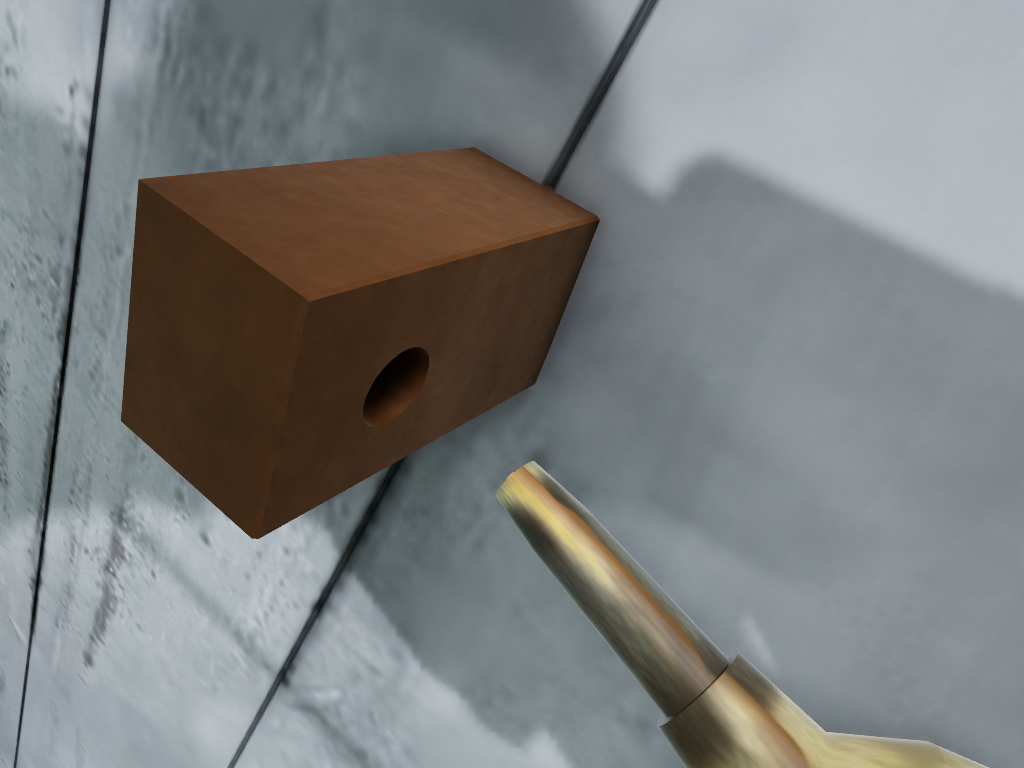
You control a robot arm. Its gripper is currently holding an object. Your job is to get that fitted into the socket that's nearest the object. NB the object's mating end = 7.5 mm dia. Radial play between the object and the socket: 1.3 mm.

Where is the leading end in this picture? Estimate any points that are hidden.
(511, 473)
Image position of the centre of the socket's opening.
(397, 387)
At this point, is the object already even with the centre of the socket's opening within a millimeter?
No
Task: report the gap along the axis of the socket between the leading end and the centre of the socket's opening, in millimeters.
13.7
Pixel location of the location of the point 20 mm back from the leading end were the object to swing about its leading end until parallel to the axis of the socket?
(665, 586)
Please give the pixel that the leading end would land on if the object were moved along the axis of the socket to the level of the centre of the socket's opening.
(418, 405)
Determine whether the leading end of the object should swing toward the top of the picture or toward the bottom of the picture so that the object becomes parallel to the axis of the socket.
Down
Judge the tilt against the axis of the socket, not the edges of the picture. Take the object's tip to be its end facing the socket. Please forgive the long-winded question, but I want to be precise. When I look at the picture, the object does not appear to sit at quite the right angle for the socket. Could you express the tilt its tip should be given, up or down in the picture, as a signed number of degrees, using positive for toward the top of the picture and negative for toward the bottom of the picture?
-13.0°
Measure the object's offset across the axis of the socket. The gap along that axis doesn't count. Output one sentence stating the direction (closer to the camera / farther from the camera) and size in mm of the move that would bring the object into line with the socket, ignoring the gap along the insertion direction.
Move it 7.1 mm closer to the camera.
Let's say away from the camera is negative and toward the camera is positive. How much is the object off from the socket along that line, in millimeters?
-7.1 mm
